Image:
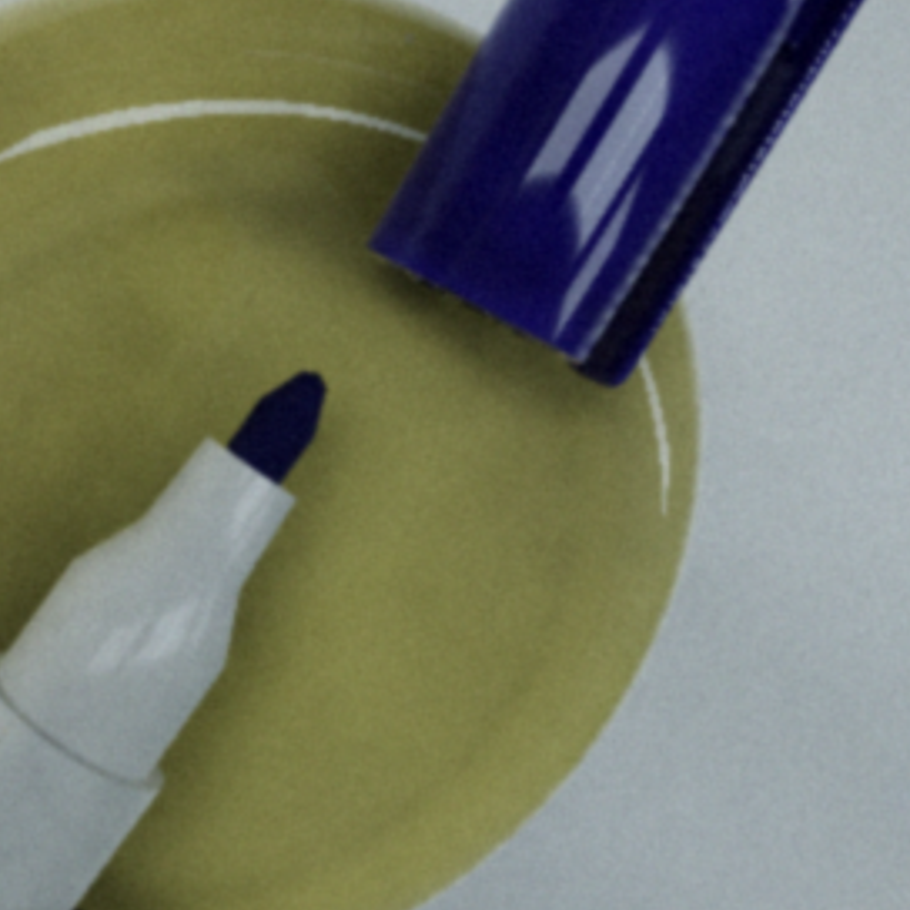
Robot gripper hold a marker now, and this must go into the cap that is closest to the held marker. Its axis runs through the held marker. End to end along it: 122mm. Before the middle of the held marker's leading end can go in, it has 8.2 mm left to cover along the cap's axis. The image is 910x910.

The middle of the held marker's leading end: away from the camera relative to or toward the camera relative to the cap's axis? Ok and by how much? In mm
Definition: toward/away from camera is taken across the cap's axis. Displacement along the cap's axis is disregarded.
Unclear from this view: somewhere between 12 mm toward and 10 mm away. I'd look again from closer, or from another side.
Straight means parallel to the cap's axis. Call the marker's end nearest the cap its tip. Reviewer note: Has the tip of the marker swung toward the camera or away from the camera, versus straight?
The tip has swung 10° away from the camera.
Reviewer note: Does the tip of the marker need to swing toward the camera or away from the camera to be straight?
The tip needs to swing 10° toward the camera.
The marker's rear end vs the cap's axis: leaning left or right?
left
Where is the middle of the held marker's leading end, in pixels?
[318, 373]
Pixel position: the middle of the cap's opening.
[470, 306]
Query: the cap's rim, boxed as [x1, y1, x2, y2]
[380, 258, 563, 356]
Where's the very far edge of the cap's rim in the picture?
[466, 305]
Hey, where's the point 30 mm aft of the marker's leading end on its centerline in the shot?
[60, 736]
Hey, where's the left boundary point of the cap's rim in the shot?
[379, 258]
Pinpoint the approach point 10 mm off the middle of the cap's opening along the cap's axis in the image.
[390, 440]
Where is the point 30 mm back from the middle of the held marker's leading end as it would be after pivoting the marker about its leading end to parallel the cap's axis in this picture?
[110, 738]
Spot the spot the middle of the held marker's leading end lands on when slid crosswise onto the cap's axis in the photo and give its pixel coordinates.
[404, 416]
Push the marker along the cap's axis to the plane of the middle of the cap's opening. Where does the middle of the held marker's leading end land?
[383, 259]
